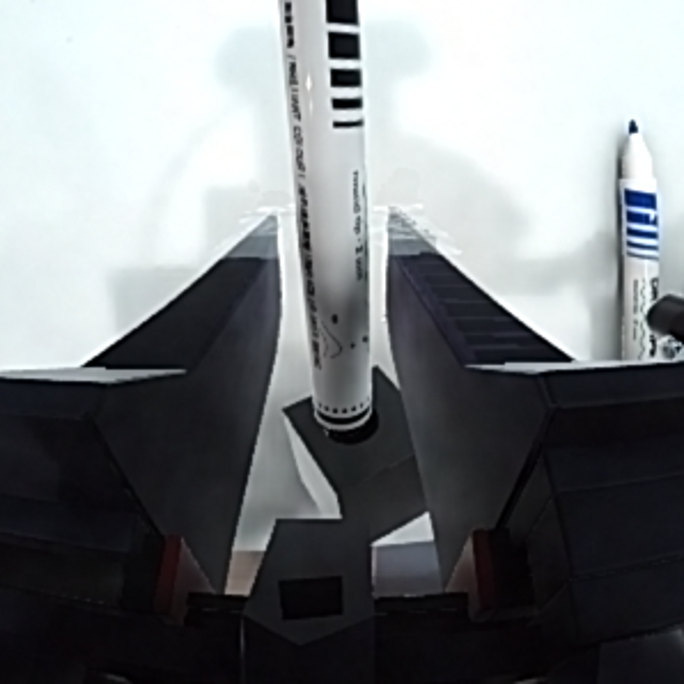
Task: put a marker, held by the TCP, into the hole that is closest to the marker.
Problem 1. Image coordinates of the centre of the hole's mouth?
[351, 422]
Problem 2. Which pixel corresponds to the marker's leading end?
[343, 421]
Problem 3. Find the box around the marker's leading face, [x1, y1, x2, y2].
[320, 405, 366, 438]
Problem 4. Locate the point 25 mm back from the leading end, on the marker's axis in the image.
[339, 352]
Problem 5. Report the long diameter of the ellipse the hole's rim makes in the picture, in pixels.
56
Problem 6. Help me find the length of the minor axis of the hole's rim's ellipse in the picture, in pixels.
43
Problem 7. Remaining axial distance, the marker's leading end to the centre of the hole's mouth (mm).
12 mm
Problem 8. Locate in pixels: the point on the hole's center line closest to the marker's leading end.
[347, 396]
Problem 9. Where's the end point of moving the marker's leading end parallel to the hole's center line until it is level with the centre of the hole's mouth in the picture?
[347, 446]
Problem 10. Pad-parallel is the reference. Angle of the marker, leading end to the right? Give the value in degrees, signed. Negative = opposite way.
0.6
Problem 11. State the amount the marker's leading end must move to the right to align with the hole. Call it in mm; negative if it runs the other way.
2
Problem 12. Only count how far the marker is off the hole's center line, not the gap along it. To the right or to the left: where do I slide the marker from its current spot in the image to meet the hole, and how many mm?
To the right, 2 mm
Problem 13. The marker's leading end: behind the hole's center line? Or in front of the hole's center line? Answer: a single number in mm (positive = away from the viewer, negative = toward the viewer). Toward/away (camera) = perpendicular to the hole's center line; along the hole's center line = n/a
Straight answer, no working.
-9
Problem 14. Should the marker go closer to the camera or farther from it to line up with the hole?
Farther
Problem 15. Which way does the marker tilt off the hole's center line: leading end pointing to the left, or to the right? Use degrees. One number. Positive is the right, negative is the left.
-3.8
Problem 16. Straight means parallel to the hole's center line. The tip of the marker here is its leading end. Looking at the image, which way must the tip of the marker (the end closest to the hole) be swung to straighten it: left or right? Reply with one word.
right
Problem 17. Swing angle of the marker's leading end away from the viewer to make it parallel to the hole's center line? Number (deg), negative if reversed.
3.6
